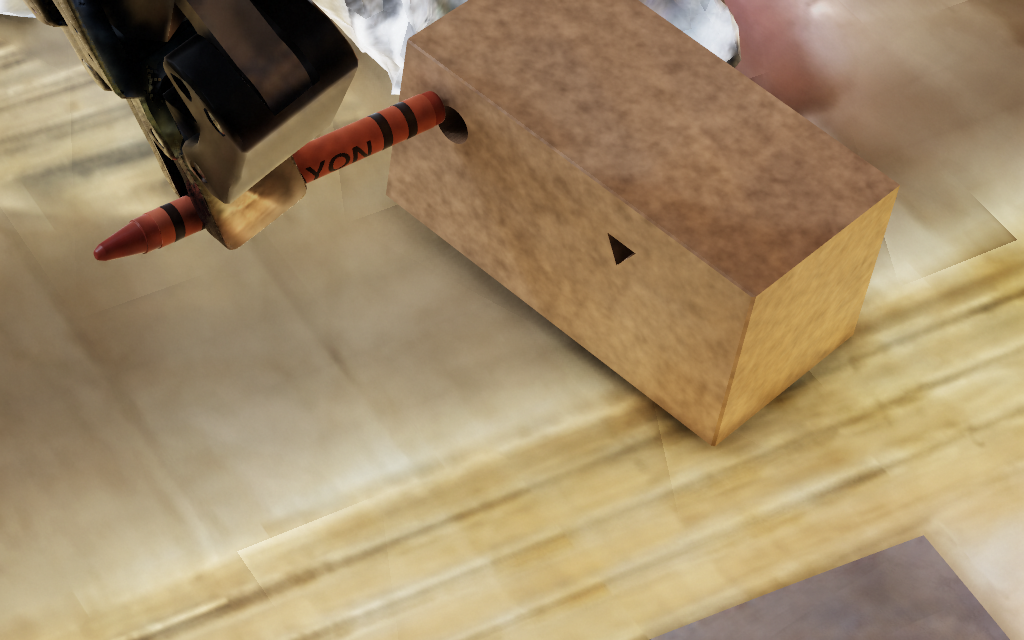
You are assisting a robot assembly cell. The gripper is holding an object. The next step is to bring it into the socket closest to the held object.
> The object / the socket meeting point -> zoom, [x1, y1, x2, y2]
[340, 10, 540, 210]
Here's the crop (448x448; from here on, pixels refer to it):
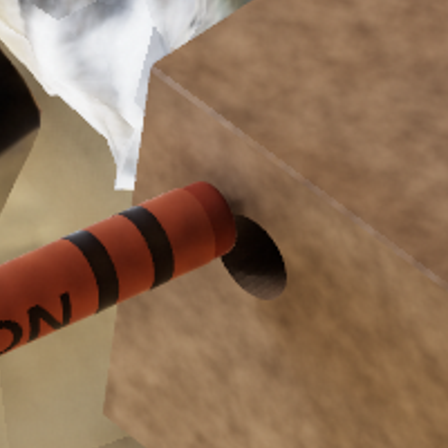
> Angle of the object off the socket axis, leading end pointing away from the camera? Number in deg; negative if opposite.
-6
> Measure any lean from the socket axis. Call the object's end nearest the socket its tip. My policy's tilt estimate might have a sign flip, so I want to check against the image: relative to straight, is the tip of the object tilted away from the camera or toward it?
The tip is tilted toward the camera.
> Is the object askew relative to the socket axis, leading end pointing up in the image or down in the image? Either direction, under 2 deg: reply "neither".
down
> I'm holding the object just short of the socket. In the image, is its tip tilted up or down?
Down
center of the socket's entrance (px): (251, 257)
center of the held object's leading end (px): (216, 215)
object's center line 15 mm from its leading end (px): (89, 271)
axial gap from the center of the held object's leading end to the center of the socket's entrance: 1.8 mm
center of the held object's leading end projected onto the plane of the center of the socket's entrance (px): (228, 207)
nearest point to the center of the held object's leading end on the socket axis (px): (238, 265)
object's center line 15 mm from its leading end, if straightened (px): (108, 286)
